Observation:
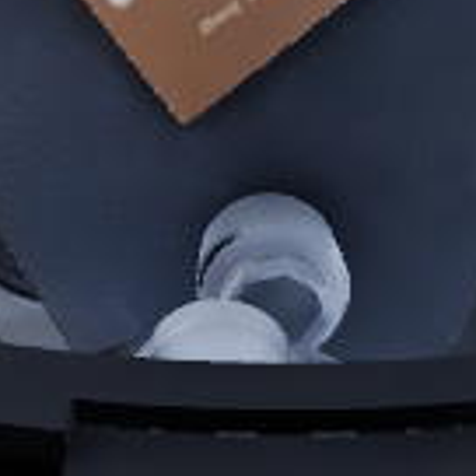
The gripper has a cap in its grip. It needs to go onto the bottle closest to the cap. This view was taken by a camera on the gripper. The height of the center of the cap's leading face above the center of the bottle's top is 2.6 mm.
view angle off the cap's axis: 30°
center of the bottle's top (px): [277, 319]
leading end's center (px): [218, 357]
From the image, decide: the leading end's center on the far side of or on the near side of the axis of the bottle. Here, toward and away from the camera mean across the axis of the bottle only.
far side
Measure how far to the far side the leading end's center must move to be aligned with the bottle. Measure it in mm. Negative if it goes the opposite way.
-6.2
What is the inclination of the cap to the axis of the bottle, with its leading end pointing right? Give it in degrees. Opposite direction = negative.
2
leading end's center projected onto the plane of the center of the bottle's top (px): [218, 351]
